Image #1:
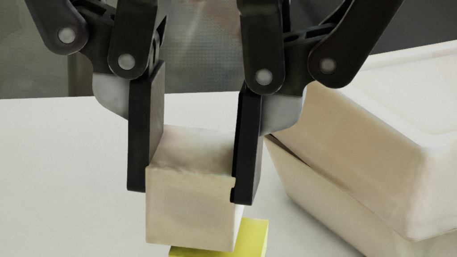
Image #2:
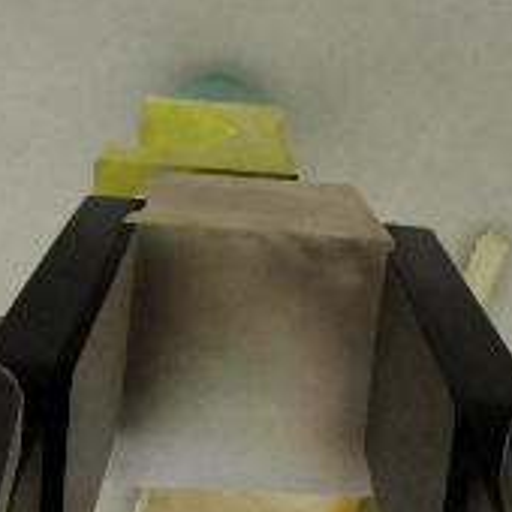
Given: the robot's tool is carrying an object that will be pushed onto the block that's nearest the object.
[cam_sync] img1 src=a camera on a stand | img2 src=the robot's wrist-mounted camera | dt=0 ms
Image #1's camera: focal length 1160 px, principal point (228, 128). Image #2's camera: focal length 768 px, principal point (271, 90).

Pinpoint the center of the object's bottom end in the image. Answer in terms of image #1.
(196, 223)
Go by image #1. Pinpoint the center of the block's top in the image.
(220, 236)
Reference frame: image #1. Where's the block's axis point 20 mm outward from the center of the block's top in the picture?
(222, 183)
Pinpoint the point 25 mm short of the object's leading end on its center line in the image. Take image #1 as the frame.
(198, 158)
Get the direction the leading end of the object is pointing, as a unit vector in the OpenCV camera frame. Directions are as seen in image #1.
[-0.03, 0.87, 0.49]
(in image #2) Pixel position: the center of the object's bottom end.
(245, 276)
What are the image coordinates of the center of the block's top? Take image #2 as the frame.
(190, 265)
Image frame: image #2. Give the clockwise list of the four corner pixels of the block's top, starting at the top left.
(93, 158), (300, 174), (282, 366), (83, 354)
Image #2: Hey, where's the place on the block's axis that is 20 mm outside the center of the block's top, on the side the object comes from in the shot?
(178, 326)
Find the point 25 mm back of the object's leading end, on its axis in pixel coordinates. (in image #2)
(248, 350)
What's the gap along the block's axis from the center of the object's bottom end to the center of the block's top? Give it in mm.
4.1 mm
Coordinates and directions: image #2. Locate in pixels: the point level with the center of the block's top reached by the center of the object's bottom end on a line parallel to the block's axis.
(245, 265)
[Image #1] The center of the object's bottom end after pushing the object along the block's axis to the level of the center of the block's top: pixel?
(195, 234)
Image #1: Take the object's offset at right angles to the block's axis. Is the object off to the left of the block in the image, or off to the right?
It's off to the left.
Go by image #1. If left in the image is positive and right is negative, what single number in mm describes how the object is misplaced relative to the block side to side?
+7.9 mm
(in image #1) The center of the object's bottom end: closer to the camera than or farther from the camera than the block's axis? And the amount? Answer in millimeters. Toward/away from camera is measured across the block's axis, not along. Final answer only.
farther, 0.5 mm
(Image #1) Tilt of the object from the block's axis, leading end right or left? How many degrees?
right, 1°
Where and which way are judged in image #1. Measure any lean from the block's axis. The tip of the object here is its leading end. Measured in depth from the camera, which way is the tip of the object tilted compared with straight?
Away from the camera
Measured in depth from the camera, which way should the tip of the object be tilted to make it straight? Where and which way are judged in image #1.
Toward the camera
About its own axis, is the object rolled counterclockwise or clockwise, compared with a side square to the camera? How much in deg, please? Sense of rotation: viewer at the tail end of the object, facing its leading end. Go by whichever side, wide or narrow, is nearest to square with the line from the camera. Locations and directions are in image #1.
clockwise, 9°
